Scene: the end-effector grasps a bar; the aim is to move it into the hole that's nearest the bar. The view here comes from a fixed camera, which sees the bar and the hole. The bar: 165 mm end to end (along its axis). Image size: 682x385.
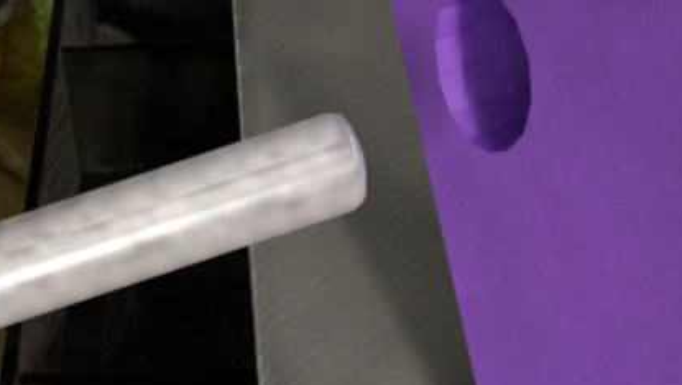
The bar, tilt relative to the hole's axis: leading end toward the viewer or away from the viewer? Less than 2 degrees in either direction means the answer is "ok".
Toward

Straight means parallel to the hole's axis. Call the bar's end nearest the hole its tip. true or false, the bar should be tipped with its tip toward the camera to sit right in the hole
false

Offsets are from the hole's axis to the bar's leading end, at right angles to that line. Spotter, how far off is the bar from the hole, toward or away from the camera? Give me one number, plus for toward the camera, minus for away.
-3.7 mm

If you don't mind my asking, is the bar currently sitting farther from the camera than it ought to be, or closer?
farther
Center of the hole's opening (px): (480, 70)
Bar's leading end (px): (353, 157)
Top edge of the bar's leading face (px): (340, 107)
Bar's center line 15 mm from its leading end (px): (199, 207)
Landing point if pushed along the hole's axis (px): (469, 116)
